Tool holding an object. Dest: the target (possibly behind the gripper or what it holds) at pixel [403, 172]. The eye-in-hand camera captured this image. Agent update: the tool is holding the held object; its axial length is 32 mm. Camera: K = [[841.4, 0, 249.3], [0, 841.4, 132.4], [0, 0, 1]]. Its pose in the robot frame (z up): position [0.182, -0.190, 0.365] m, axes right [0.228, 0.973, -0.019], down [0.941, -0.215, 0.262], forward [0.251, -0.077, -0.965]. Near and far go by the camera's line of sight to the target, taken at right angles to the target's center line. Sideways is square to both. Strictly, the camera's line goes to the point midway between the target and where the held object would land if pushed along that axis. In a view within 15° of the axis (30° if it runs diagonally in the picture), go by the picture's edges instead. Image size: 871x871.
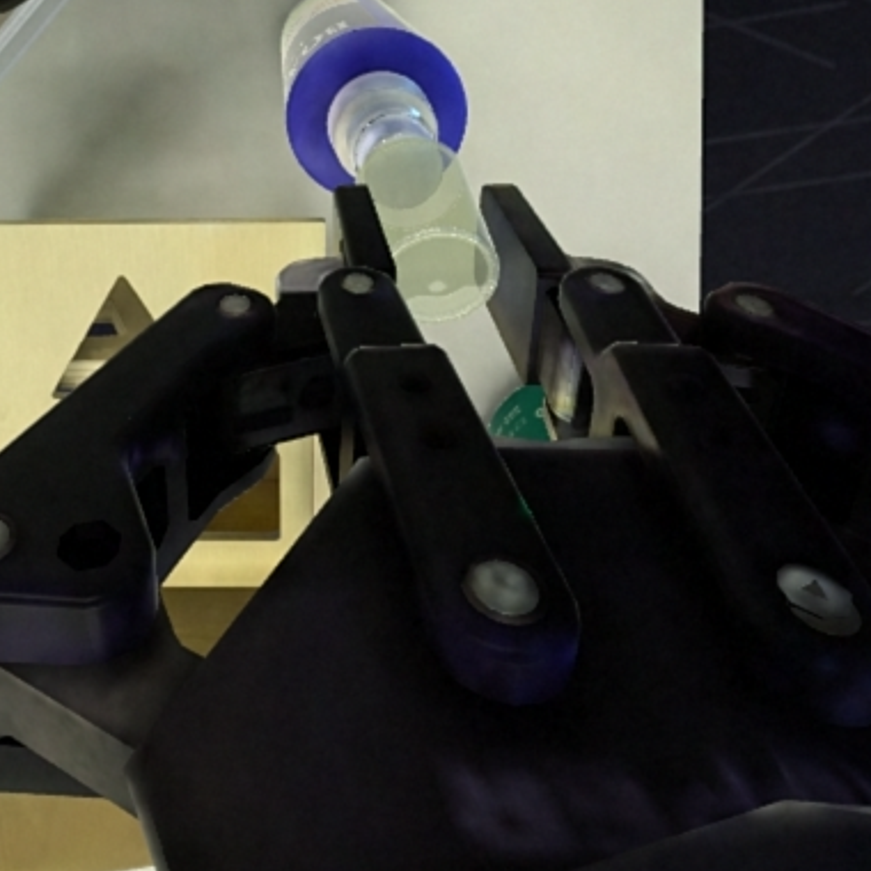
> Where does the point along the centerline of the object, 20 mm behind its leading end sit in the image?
(426, 240)

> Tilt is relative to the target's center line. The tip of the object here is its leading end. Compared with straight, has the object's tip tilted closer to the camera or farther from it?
Closer to the camera.

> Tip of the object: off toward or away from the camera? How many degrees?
Toward, 12°

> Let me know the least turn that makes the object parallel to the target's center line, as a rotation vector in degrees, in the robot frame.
[-2, -13, 0]

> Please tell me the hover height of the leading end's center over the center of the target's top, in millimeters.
3.2 mm

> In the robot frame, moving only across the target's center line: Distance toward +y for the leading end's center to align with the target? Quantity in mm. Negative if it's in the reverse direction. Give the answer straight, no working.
-0.5

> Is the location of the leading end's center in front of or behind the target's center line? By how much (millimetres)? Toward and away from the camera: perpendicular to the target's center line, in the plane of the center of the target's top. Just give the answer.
Behind, 2.2 mm

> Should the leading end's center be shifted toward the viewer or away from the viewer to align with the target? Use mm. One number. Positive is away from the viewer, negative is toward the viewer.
-2.2

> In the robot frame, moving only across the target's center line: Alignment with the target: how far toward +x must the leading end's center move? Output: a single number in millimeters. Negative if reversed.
-2.2

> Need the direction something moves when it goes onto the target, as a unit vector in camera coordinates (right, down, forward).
[0.02, -0.26, 0.96]

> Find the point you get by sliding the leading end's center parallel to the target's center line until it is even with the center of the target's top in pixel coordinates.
(407, 180)

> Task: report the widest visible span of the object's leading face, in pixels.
112 px

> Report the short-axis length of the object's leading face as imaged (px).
92 px

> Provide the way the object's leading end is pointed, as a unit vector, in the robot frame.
[-0.23, 0.04, -0.97]

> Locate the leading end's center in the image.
(409, 185)

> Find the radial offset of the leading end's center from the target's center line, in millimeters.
2.2 mm
